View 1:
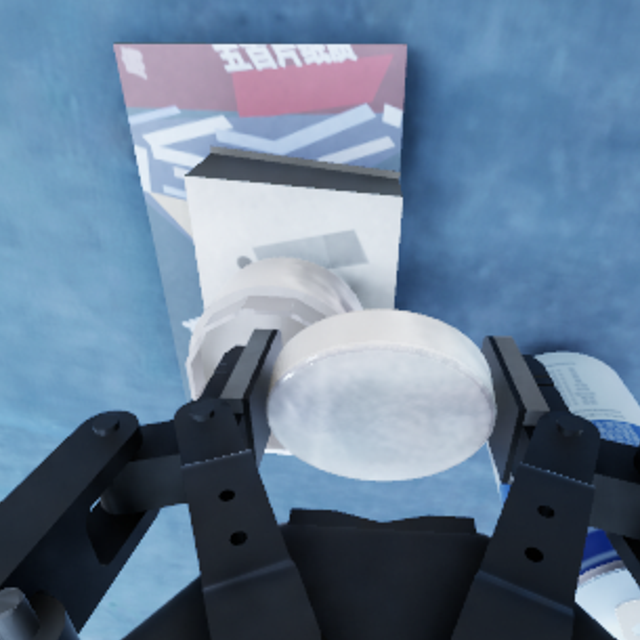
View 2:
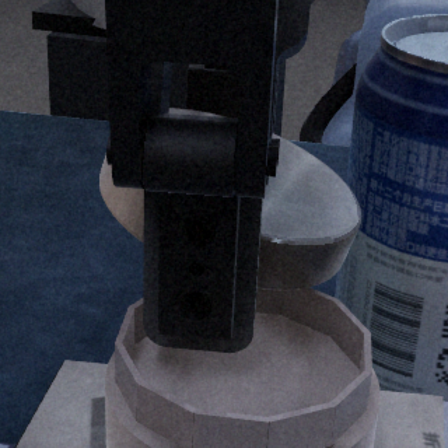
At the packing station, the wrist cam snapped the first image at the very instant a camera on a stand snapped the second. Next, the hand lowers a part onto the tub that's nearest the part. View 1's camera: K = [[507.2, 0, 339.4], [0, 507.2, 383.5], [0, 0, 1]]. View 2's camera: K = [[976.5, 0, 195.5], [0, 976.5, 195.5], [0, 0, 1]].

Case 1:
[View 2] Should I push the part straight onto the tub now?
No. Tilt the part's back end 17 degrees left, pivoting on its leading end. Move the part 6.2 mm right and 33.1 mm towards the camera. Then guide it straight on.
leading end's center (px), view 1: (379, 388)
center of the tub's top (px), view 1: (270, 386)
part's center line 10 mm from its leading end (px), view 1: (378, 417)
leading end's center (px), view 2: (221, 215)
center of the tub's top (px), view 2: (245, 337)
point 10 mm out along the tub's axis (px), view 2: (247, 294)
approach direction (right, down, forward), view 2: [-0.03, 0.90, 0.44]
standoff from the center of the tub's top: 10.2 mm
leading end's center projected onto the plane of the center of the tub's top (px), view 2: (220, 254)
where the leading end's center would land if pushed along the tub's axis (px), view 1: (380, 368)
